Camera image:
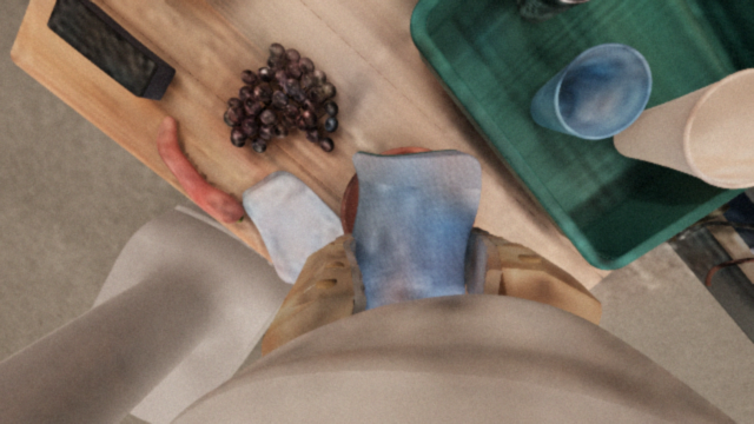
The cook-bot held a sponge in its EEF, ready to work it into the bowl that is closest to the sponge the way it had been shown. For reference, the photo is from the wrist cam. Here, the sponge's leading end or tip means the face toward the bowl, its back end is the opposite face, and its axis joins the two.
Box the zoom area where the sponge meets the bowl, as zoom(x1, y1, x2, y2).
zoom(300, 110, 610, 420)
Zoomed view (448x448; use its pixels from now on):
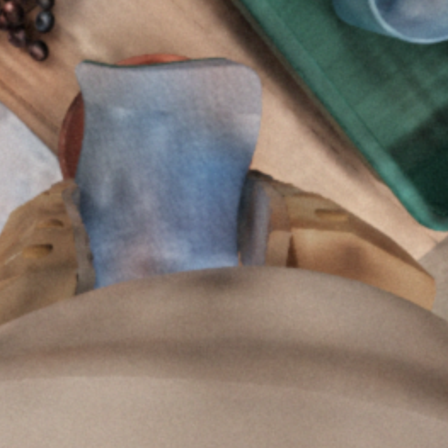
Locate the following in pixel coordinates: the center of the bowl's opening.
[153, 152]
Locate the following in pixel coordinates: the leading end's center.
[158, 188]
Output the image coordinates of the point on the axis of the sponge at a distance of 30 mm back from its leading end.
[160, 218]
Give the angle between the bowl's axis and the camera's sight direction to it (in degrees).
14.5°
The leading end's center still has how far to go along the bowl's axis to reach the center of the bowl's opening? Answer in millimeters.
Hard to tell when looking along the axis: about 110 to 142 mm. A look from the side would help.
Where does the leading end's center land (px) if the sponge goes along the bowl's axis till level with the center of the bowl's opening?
[152, 133]
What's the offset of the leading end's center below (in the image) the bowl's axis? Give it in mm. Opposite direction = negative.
-15
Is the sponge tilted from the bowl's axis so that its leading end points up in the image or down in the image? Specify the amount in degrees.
Up, 3.3°
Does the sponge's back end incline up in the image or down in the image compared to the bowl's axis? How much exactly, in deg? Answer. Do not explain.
Down, 3.3°
